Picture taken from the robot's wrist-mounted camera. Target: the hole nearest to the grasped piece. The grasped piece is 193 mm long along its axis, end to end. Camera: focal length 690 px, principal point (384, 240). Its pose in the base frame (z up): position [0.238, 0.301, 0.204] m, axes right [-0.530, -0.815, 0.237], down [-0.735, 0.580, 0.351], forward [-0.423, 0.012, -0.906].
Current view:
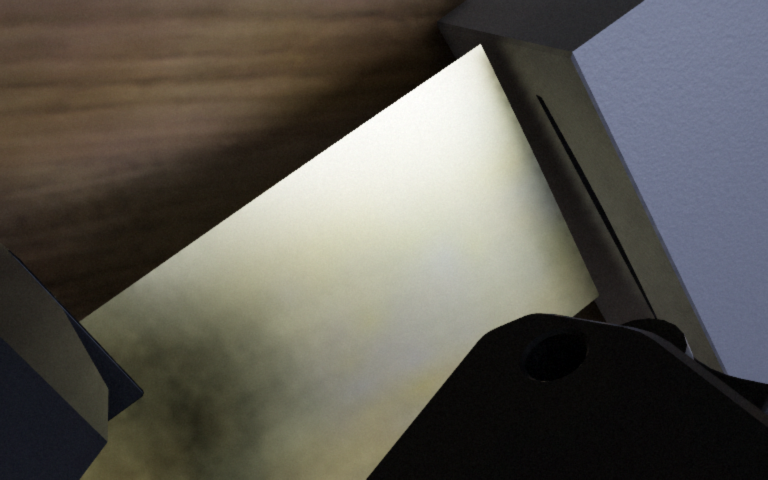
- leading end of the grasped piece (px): (546, 181)
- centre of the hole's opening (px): (612, 231)
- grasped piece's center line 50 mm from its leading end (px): (393, 296)
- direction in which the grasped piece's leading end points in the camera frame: [0.80, -0.59, 0.15]
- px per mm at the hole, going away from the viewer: 1.0
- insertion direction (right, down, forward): [0.81, -0.58, -0.01]
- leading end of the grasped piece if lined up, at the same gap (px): (593, 244)
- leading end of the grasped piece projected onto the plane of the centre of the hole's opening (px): (565, 168)
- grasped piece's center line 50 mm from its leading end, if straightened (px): (389, 293)

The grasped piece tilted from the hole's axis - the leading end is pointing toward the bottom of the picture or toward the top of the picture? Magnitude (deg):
up, 2 degrees

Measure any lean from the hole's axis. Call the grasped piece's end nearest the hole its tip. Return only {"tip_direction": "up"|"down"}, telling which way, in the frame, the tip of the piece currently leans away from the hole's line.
{"tip_direction": "up"}

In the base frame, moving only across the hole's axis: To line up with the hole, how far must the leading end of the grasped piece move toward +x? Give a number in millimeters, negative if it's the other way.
-17.6

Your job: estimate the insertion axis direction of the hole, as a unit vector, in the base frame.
[0.00, -1.00, 0.00]

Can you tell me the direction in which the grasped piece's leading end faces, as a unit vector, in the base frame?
[-0.05, -0.99, -0.15]

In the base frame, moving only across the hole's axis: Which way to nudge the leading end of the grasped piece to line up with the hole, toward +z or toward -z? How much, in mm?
+z, 10.0 mm

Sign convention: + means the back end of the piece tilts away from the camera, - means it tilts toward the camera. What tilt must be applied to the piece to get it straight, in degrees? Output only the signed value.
+9

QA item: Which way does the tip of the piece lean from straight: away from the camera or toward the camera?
The tip leans 9° away from the camera.
